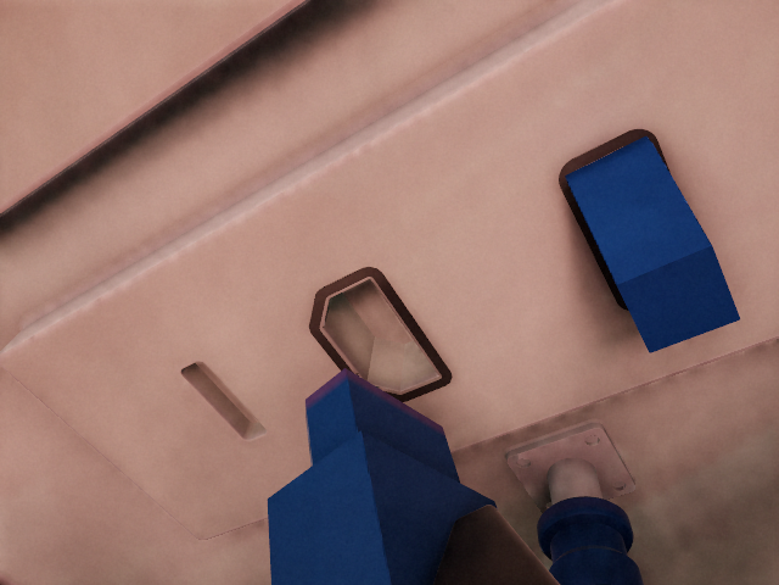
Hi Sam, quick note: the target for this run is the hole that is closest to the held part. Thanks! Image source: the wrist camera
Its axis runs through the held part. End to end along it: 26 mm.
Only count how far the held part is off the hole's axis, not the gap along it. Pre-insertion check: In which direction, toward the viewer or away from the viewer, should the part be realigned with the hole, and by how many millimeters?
Away from the viewer, 4.0 mm
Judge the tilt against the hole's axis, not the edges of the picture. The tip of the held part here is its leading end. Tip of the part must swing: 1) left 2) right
2
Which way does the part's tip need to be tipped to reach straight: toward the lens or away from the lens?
Away from the lens, by 6°.
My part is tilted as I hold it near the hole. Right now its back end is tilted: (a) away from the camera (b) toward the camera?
a
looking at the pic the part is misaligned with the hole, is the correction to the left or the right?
to the left
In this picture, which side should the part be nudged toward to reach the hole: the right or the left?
It should be nudged toward the left.
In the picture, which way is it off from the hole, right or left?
right
